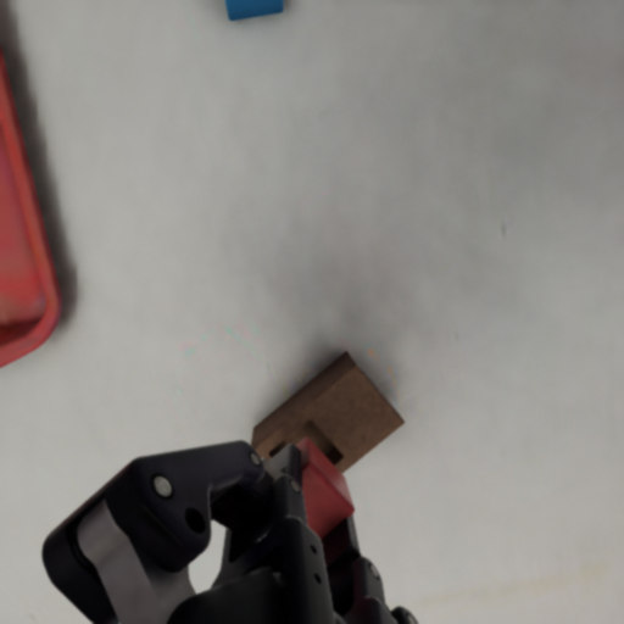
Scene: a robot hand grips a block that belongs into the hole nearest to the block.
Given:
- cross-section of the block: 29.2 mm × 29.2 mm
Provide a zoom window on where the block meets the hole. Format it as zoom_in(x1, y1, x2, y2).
zoom_in(240, 380, 400, 540)
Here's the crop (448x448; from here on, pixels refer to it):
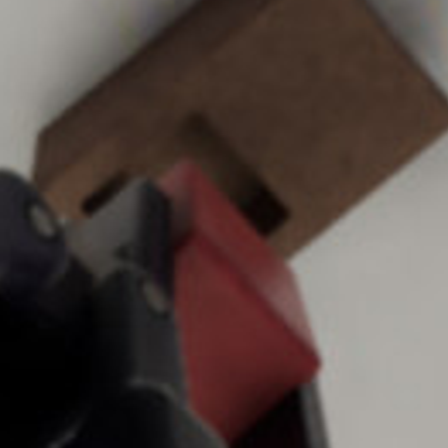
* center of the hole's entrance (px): [186, 210]
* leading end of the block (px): [179, 269]
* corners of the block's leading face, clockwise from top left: [59, 266], [186, 153], [298, 273], [173, 385]
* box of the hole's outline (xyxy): [77, 107, 293, 310]
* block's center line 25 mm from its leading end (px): [186, 350]
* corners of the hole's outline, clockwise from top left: [77, 205], [196, 107], [293, 215], [176, 310]
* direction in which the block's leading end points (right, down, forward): [-0.06, -0.06, 1.00]
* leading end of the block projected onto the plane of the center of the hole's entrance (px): [172, 199]
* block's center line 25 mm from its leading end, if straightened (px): [189, 364]
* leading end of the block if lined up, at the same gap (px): [195, 282]

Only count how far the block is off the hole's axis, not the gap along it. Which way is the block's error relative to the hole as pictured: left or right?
Left

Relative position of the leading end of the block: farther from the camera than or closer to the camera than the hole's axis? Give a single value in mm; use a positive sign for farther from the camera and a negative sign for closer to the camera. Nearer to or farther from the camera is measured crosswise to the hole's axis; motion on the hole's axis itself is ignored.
-3
